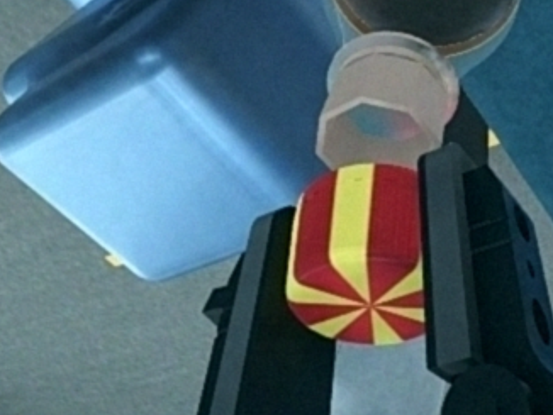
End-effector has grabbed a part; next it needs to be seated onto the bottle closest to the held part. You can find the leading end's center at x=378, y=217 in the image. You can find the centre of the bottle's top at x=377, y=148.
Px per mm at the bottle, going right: 5.0
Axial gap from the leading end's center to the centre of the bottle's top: 7.9 mm
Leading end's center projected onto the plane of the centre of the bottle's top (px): x=385, y=186
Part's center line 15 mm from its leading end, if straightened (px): x=362, y=285

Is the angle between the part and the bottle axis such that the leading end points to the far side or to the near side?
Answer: Near side

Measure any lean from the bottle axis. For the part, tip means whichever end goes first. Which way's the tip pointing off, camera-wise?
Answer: Toward the camera.

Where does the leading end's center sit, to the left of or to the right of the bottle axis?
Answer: Right

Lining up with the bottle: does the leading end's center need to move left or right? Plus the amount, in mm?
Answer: Left, 3.5 mm

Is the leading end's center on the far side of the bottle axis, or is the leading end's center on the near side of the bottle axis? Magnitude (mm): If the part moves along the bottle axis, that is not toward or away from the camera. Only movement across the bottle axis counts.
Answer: Far side, 10.2 mm

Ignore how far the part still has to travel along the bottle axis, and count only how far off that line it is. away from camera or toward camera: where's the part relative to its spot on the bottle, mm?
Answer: away from camera, 10.2 mm

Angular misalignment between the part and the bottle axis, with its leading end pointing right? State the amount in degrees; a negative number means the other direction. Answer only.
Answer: -6.9

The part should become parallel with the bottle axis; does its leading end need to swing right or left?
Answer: Right
